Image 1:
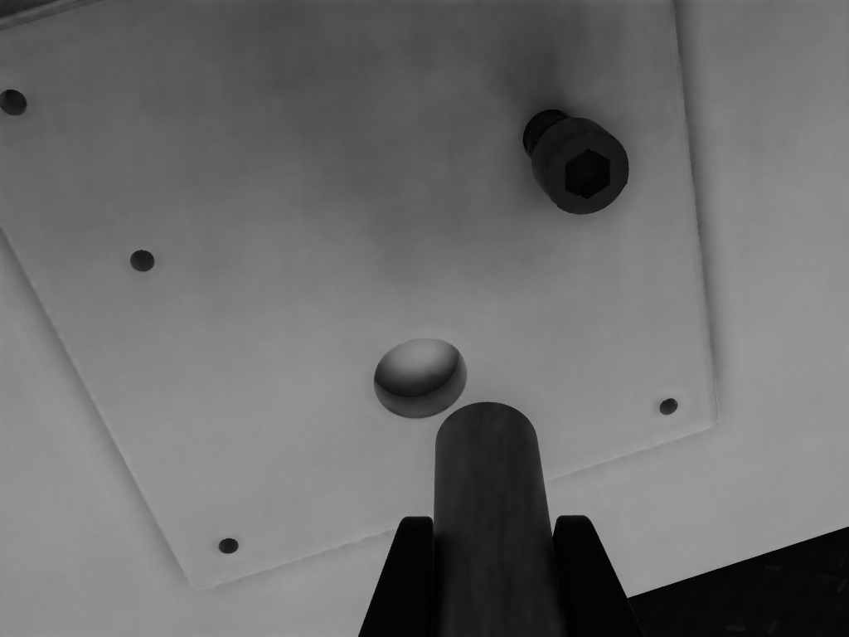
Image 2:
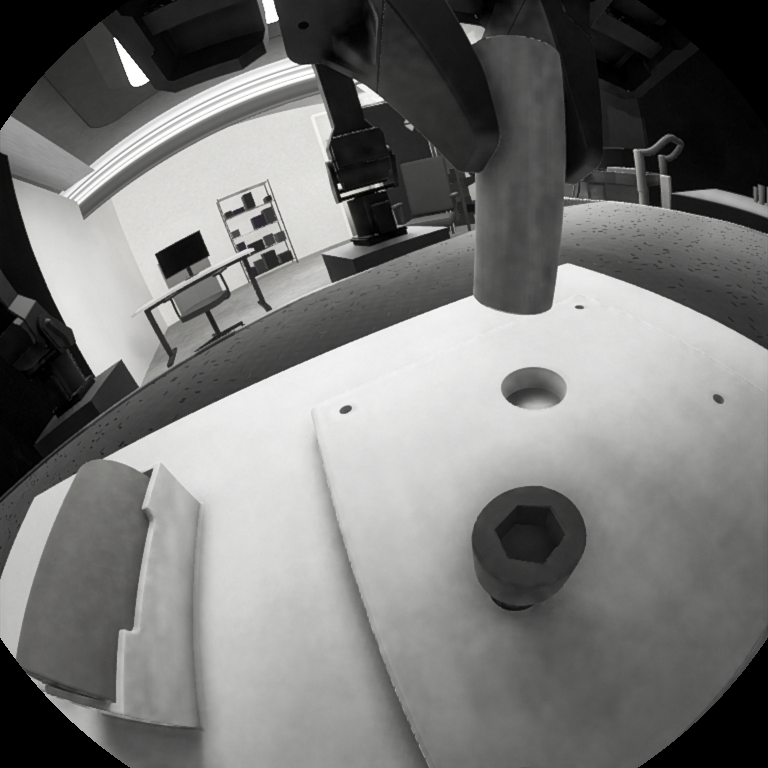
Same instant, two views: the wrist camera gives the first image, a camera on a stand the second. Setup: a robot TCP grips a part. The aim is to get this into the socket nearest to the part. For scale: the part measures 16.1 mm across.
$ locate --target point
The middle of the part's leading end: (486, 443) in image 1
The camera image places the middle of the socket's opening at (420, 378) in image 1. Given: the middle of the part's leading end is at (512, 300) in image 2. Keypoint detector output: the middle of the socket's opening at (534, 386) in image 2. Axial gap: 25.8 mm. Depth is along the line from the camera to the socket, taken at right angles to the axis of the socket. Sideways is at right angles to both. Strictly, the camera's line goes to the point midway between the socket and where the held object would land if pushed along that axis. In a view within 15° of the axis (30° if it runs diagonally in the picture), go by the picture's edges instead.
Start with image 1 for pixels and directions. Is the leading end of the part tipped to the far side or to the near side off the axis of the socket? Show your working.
Leading end at (486, 443)
30 mm back along its center line: (494, 575)
If it were straight, that would be at (539, 577)
The difference has a component of 14.0 px to the near side
At about 5.6 px/mm, that's 14.0 / 5.6 = 2.5 mm
Its rear end leans asin(2.5 / 30) = 5° that way, so its leading end points to the far side
=> far side
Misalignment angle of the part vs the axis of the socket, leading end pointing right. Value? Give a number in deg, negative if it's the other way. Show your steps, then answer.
Leading end at (486, 443)
30 mm back along its center line: (494, 575)
If it were straight, that would be at (539, 577)
The difference has a component of 41.6 px left
At about 7.73 px/mm, that's 41.6 / 7.73 = 5.4 mm
Its rear end leans asin(5.4 / 30) = 10° that way, so its leading end points right
=> 10
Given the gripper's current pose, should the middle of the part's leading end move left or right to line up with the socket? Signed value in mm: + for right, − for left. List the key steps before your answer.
Leading end at (486, 443), socket at (420, 378)
Gap along the axis ≈ 25.8 mm
Pushed straight in, it lands at (453, 361)
Its miss has a component of 36.5 px right
Scale that way ≈ 5.47 px/mm
Offset = 36.5 / 5.47 = 6.7 mm
=> -6.7
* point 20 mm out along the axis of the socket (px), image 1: (441, 441)
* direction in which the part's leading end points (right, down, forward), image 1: [0.02, -0.44, 0.90]
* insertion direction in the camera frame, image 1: [-0.17, -0.46, 0.87]
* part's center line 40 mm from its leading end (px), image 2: (517, 94)
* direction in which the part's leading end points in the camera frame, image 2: [0.07, 0.81, 0.58]
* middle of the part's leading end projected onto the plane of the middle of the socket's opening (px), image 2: (517, 399)
